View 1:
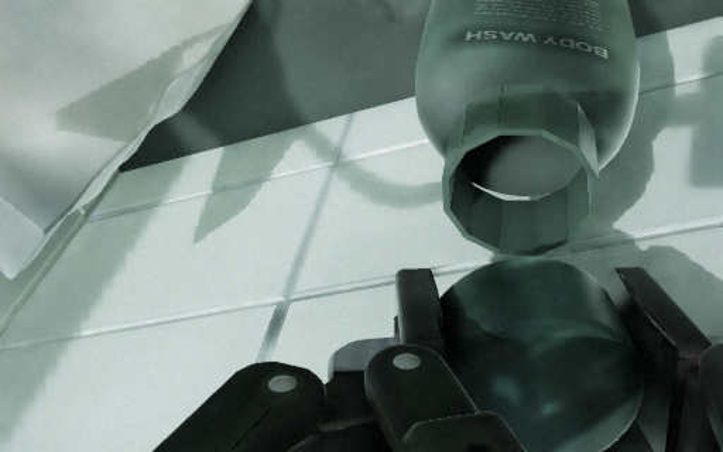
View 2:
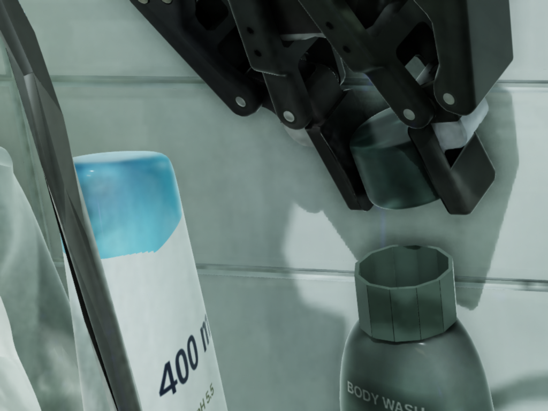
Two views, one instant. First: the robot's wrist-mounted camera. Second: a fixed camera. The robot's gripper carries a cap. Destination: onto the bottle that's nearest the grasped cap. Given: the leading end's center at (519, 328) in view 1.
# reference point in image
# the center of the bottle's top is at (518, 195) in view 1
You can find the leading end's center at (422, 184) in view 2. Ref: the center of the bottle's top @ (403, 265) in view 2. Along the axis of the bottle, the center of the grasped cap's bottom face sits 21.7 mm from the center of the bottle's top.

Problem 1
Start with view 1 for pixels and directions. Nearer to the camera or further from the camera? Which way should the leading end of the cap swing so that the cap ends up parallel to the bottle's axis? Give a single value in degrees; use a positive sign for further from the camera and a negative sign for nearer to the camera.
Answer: -9
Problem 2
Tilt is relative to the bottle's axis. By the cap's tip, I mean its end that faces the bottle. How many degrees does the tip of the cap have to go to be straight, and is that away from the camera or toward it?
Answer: 9°, toward the camera
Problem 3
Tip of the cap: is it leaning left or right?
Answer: Left.
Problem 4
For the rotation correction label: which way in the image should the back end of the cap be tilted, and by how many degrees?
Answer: Left, 11°
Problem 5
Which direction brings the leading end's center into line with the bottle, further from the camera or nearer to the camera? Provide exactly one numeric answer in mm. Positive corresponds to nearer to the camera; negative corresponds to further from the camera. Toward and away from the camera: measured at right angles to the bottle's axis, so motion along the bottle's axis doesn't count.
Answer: 17.9
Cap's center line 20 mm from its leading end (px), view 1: (539, 391)
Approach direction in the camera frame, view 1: [0.17, -0.59, 0.79]
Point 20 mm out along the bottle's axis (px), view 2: (397, 211)
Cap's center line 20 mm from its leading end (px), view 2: (403, 132)
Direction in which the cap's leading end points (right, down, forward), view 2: [0.36, 0.84, 0.41]
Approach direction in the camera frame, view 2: [0.12, 0.90, 0.42]
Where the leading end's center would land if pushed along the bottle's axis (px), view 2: (428, 242)
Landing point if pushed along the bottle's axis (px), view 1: (521, 261)
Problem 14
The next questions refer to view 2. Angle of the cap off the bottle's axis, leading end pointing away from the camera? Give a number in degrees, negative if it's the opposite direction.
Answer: 1
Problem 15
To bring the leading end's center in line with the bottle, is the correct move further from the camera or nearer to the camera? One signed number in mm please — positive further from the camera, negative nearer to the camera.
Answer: -15.4
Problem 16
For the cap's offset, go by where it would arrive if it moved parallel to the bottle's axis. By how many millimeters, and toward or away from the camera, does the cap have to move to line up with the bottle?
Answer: 15.4 mm toward the camera.
